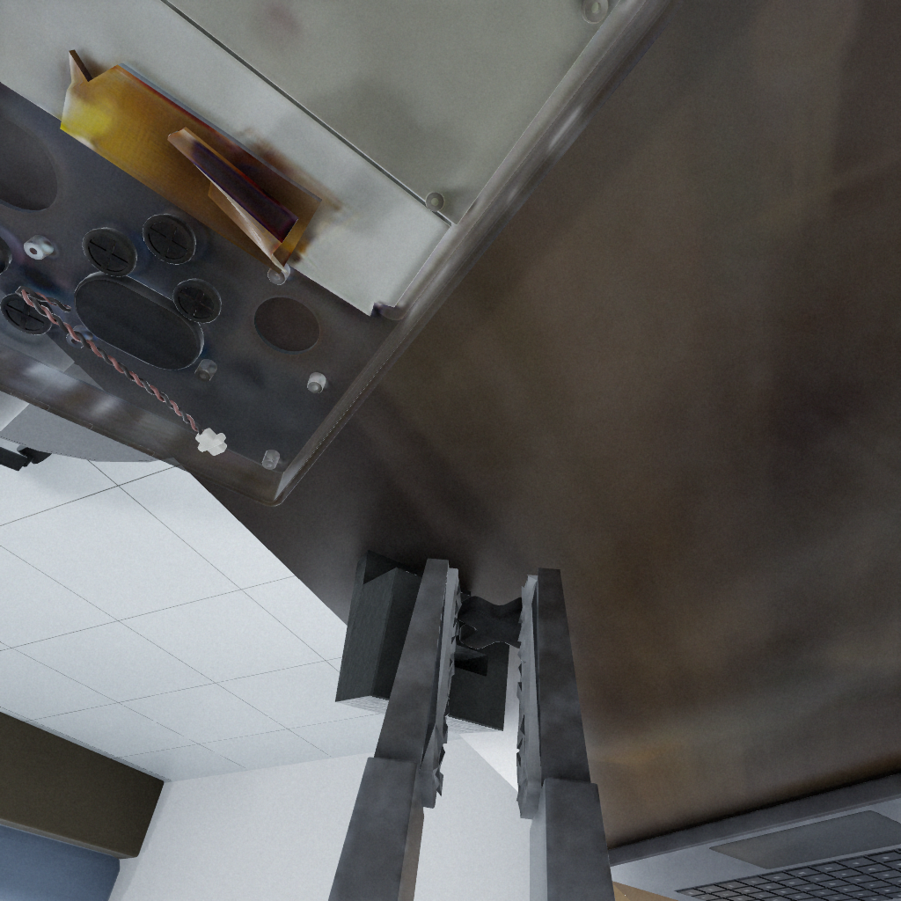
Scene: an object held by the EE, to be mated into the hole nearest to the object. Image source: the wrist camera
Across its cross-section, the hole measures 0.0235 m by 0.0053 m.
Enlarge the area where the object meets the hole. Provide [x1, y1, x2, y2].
[370, 530, 560, 720]
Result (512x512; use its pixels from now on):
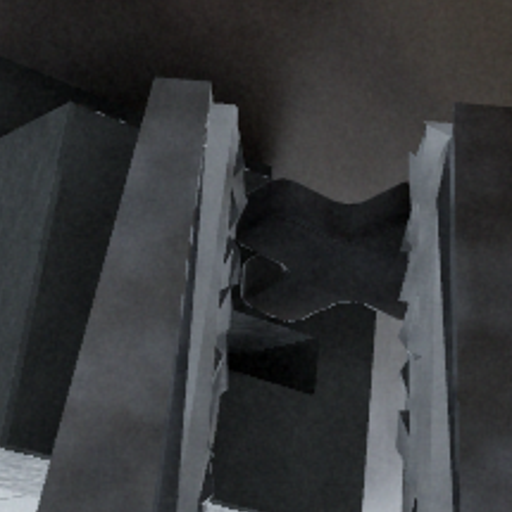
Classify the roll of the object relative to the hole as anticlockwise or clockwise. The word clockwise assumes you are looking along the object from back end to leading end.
clockwise
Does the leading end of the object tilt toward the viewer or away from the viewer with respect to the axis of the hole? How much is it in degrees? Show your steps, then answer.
Leading end at [262, 294]
10 mm back along its center line: [342, 257]
If it were straight, that would be at [332, 275]
The difference has a component of 16.1 px away from the viewer
At about 9.13 px/mm, that's 16.1 / 9.13 = 1.8 mm
Its back end leans asin(1.8 / 10) = 10° that way, so its leading end points toward the viewer
Answer: 10° toward
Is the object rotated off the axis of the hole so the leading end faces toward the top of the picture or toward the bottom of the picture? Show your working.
Leading end at [262, 294]
10 mm back along its center line: [342, 257]
If it were straight, that would be at [332, 275]
The difference has a component of 16.0 px toward the top of the picture
At about 12.57 px/mm, that's 16.0 / 12.57 = 1.3 mm
Its back end leans asin(1.3 / 10) = 7° that way, so its leading end points toward the bottom of the picture
Answer: down
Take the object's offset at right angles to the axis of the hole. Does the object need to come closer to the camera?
No.
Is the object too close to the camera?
Yes.
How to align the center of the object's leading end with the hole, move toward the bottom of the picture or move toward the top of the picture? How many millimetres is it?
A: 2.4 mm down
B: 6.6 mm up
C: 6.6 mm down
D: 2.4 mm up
A
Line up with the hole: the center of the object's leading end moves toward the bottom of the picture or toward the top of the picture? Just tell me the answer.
down
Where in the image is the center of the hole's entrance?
[217, 334]
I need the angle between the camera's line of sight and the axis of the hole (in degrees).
35
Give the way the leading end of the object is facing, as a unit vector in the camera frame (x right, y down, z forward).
[-0.66, 0.51, 0.55]
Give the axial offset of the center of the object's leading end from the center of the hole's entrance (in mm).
9.3
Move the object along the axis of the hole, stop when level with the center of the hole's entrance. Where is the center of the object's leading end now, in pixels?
[204, 310]
